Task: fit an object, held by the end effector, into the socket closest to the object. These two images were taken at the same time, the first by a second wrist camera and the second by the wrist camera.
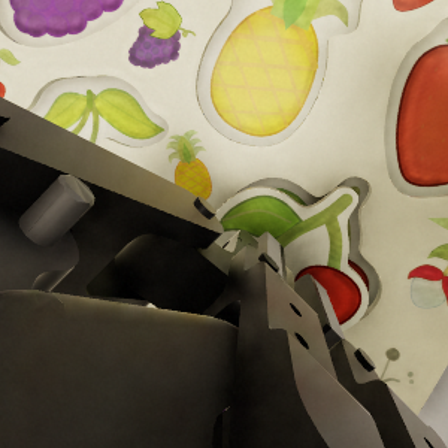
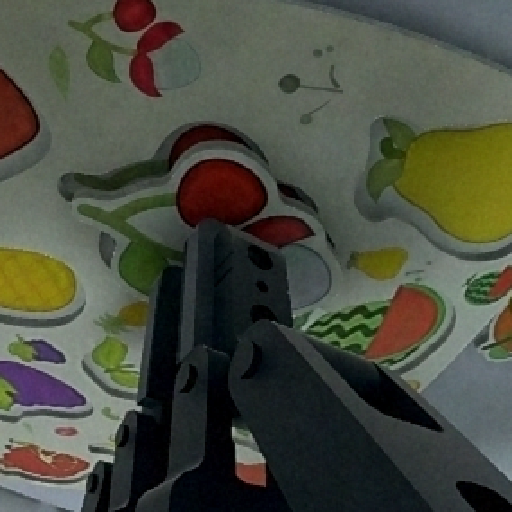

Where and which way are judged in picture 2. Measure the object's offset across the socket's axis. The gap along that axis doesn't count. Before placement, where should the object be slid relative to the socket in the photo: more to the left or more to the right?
It should be slid more to the left.
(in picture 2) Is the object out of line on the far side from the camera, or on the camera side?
On the far side from the camera, 3.4 mm.
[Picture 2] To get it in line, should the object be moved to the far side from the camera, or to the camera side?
To the camera side, 3.4 mm.
